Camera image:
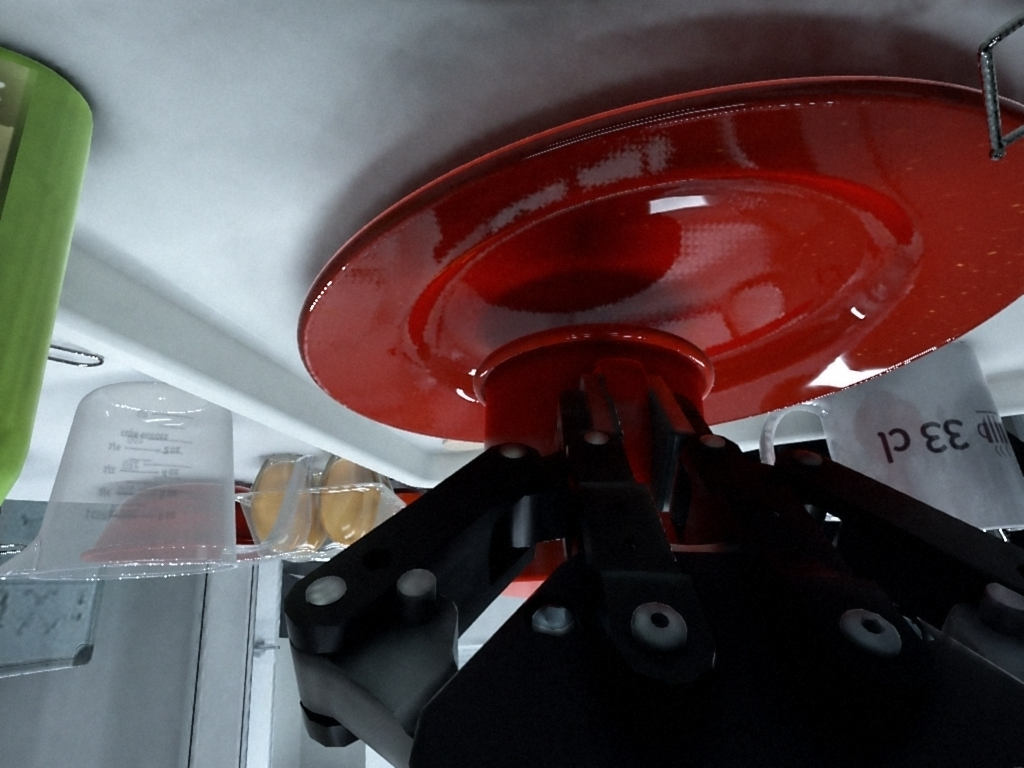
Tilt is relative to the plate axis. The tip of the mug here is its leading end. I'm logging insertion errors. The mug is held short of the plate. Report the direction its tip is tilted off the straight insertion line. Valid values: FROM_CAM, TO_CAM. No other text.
FROM_CAM
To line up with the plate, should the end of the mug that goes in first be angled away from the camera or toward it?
toward
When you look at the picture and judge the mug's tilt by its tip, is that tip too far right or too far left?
The tip is too far right.
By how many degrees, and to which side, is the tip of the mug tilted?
5.0° to the right
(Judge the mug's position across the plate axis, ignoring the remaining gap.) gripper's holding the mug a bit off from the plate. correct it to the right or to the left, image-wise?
to the right
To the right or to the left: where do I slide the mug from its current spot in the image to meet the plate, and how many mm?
To the right, 26.3 mm
